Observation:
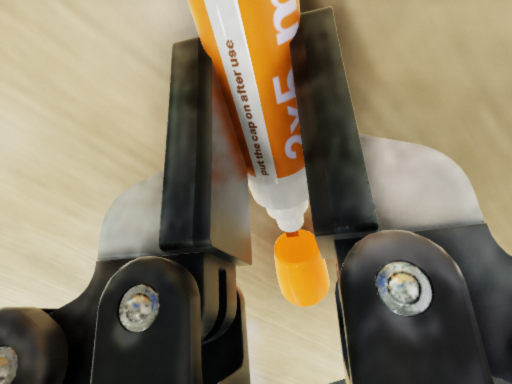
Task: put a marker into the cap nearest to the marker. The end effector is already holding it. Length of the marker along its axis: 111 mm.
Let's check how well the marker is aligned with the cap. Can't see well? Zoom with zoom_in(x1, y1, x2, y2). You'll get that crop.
zoom_in(220, 130, 400, 310)
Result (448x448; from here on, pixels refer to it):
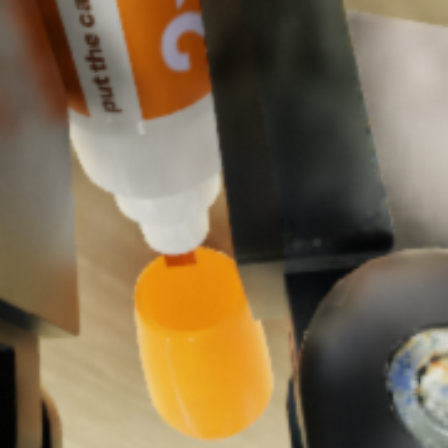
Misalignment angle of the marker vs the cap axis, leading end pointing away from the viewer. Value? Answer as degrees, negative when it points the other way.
1
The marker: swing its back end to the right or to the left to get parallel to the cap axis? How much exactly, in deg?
0°
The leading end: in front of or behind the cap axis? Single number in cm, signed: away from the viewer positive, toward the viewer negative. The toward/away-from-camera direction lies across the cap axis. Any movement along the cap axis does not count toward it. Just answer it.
-0.31
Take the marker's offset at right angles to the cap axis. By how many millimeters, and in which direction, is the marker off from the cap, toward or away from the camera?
3.1 mm toward the camera
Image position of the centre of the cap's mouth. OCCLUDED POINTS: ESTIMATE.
(189, 289)
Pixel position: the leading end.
(182, 255)
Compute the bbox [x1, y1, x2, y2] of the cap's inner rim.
[141, 251, 239, 331]
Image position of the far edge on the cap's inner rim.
(181, 252)
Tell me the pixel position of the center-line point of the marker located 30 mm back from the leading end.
(139, 51)
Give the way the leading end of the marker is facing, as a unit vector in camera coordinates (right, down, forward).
[0.21, 0.72, 0.66]
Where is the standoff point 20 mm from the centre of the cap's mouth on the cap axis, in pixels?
(167, 182)
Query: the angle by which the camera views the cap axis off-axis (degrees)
37°
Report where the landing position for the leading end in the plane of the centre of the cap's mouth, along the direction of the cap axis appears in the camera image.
(193, 308)
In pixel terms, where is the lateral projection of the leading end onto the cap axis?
(178, 236)
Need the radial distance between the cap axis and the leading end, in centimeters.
0.31 cm
